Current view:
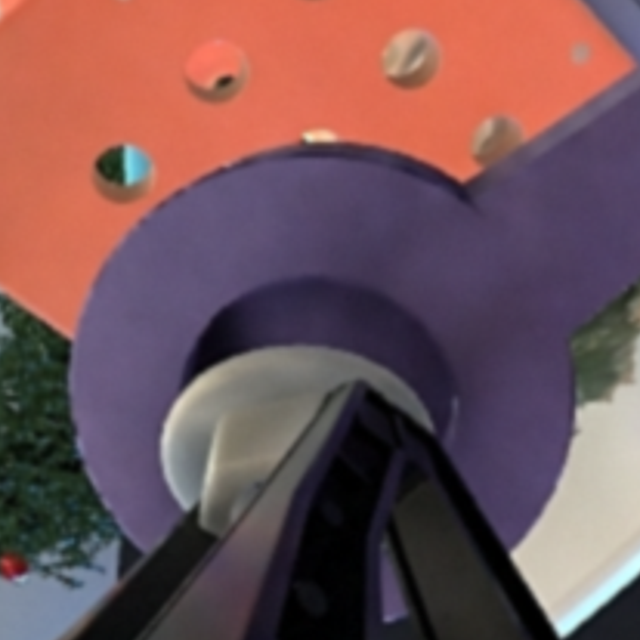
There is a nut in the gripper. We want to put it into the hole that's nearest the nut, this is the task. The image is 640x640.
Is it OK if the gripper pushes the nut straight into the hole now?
No. Tilt the nut's back end 10.3 degrees to the left and 17.6 degrees toward the viewer, pivoting on its leading end. Move the nut 0.0022 m toward the viewer. Then guide it straight in.
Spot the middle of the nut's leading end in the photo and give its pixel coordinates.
[298, 451]
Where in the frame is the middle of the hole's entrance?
[316, 411]
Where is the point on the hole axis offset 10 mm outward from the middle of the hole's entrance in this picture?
[307, 439]
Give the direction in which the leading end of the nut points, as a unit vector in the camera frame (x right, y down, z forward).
[0.03, -0.37, 0.93]
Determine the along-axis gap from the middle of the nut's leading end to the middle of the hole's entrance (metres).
0.0092 m
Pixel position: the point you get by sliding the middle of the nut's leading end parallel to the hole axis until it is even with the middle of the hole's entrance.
[307, 425]
